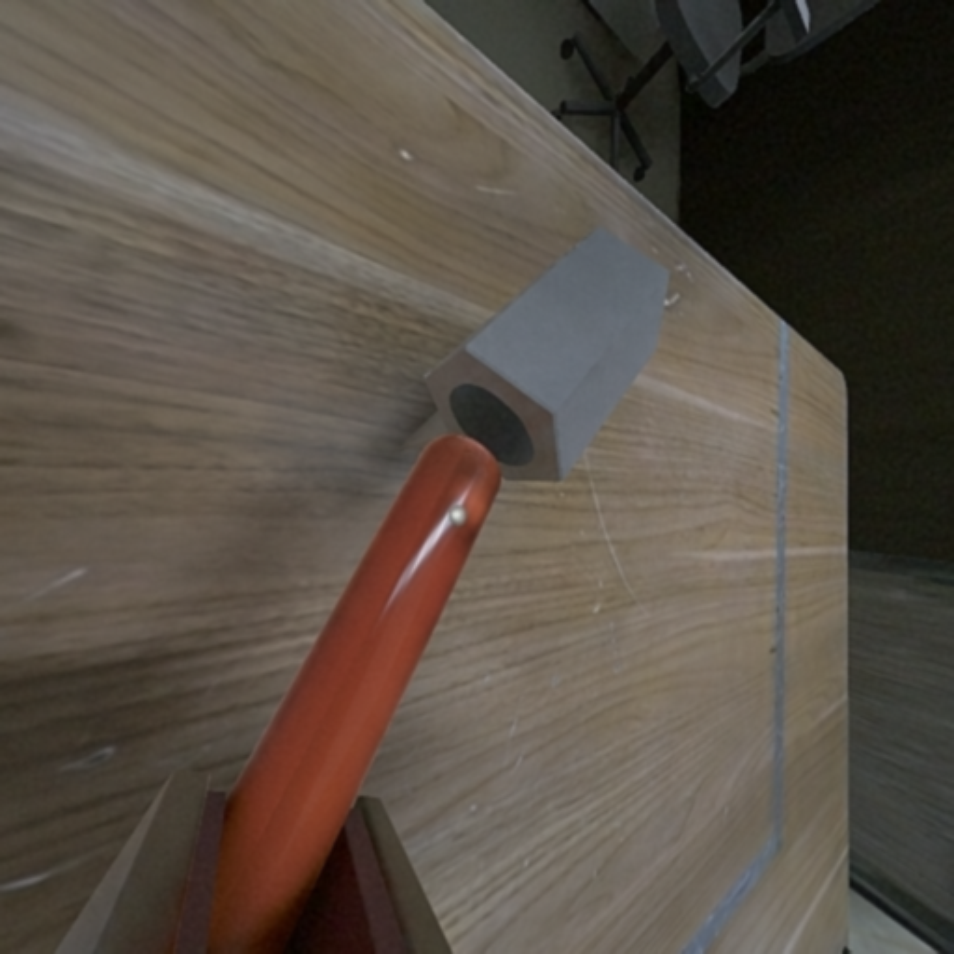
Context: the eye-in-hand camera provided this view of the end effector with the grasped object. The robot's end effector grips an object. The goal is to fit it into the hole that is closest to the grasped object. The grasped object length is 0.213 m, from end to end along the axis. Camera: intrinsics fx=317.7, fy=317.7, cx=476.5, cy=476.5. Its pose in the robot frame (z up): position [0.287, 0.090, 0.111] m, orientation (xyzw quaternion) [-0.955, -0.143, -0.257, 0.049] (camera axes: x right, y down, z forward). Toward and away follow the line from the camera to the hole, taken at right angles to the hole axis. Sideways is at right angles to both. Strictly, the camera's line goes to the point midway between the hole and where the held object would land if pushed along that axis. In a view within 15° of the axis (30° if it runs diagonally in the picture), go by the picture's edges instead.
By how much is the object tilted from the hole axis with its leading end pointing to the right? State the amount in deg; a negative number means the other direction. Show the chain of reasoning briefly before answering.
Leading end at (473, 445)
50 mm back along its center line: (304, 778)
If it were straight, that would be at (223, 721)
The difference has a component of 96.9 px to the right
At about 8.26 px/mm, that's 96.9 / 8.26 = 11.7 mm
Its back end leans asin(11.7 / 50) = 14° that way, so its leading end points to the left
Final answer: -14
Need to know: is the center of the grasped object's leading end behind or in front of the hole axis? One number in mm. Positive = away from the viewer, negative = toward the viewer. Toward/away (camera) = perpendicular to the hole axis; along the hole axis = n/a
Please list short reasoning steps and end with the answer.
Leading end at (473, 445), hole at (489, 428)
Gap along the axis ≈ 6.2 mm
Pushed straight in, it lands at (494, 423)
Its miss has a component of 6.6 px toward the viewer
Scale that way ≈ 2.68 px/mm
Offset = 6.6 / 2.68 = 2.5 mm
Final answer: -2.5
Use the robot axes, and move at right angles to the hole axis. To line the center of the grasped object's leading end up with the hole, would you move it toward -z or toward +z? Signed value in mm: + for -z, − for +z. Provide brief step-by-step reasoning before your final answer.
Move to the right ≈ 0.1 mm, along [0.85, -0.44, 0.30]
Move away from the viewer ≈ 2.5 mm, along [0.26, -0.14, -0.96]
z: 0.1 × 0.3 + 2.5 × -0.96 = -2.4 mm
Final answer: 2.4
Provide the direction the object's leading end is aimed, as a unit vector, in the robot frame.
[0.26, 0.96, -0.11]
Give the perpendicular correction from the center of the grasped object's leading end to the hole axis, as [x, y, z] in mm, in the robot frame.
[0.7, -0.4, -2.4]
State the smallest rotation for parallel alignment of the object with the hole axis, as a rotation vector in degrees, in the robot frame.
[6, -3, -12]
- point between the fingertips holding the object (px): (228, 915)
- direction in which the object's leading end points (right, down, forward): [0.40, -0.83, 0.38]
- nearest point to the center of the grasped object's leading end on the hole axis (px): (470, 450)
